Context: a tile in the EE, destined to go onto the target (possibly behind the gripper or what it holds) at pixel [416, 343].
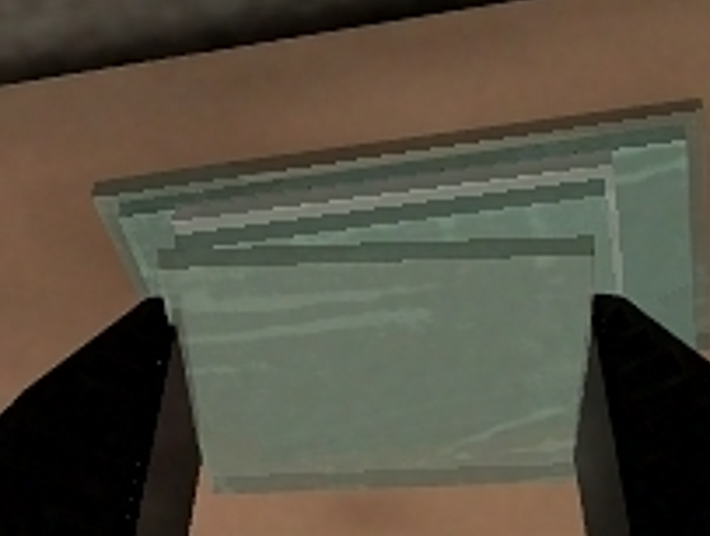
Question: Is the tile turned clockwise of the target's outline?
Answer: Yes.

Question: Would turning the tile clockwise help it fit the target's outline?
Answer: No.

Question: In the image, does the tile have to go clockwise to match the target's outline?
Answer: No.

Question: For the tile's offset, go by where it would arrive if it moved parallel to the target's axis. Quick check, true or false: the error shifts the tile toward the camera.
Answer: True

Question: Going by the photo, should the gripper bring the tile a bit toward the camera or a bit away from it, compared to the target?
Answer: A bit away from the camera, 5 mm.

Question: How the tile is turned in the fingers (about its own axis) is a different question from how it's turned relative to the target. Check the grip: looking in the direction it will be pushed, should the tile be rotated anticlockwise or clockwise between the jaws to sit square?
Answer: It should be rotated clockwise between the jaws.

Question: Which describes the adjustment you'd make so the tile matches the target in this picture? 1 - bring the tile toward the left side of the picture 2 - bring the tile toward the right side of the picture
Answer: 2

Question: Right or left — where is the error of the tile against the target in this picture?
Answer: Left

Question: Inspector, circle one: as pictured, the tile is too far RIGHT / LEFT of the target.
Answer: Left
